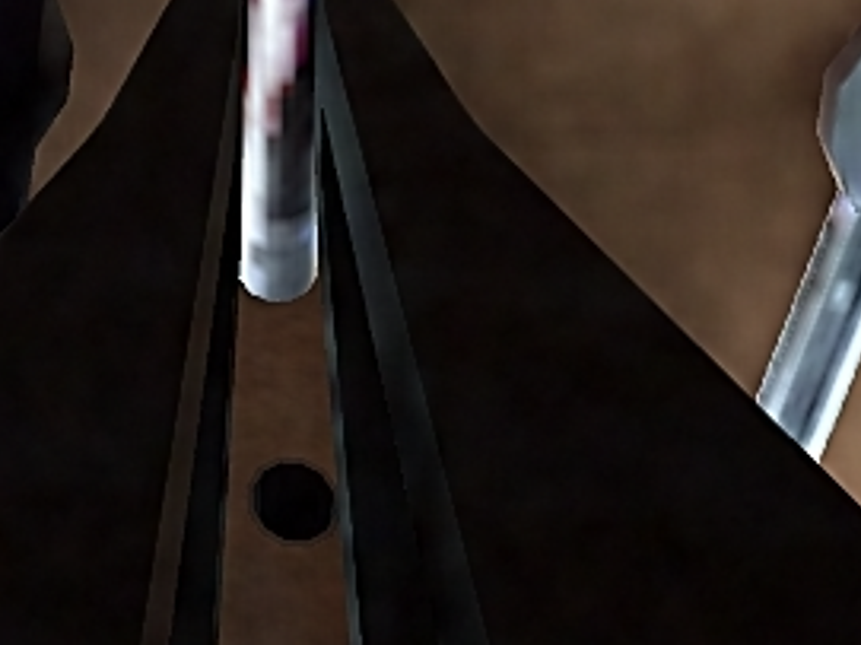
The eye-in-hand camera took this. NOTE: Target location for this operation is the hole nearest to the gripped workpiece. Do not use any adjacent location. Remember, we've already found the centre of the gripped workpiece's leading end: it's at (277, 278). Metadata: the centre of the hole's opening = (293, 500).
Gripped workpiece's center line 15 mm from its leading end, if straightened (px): (289, 136)
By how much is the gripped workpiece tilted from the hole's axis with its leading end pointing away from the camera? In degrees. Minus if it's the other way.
4
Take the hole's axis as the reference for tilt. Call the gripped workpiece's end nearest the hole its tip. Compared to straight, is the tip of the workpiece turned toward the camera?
No
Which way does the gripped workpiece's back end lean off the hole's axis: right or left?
Left
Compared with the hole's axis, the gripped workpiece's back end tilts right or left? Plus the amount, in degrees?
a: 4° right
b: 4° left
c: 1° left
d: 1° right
b
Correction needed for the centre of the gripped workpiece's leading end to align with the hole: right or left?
Right
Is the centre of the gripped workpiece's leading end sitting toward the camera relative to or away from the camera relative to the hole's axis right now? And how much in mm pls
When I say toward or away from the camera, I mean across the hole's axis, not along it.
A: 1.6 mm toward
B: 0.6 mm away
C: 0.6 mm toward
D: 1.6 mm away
D
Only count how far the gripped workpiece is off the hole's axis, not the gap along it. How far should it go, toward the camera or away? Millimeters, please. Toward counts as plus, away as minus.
+1.6 mm
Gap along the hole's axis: 22.7 mm
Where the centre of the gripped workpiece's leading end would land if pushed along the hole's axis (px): (261, 480)
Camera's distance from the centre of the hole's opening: 14.5 cm
